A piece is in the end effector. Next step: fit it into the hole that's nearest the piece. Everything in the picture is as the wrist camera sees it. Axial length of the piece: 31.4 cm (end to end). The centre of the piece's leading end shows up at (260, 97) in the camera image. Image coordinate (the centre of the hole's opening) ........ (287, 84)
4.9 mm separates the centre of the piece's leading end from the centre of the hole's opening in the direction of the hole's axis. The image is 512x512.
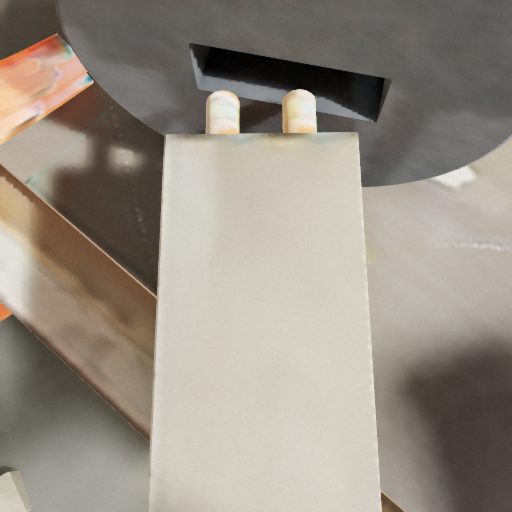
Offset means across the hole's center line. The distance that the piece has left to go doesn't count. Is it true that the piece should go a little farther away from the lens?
No

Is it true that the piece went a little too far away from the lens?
Yes

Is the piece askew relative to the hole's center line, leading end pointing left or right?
left

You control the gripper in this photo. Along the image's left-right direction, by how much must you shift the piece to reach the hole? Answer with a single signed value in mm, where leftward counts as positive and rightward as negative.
-6 mm

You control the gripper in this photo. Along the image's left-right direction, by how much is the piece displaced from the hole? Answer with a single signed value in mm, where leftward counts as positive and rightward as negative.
+6 mm

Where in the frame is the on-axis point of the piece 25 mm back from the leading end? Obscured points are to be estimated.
(261, 187)

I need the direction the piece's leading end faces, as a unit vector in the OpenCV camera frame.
[0.00, -0.96, 0.28]

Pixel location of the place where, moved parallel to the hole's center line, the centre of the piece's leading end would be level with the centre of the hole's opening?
(264, 81)

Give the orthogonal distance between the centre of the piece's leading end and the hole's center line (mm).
6
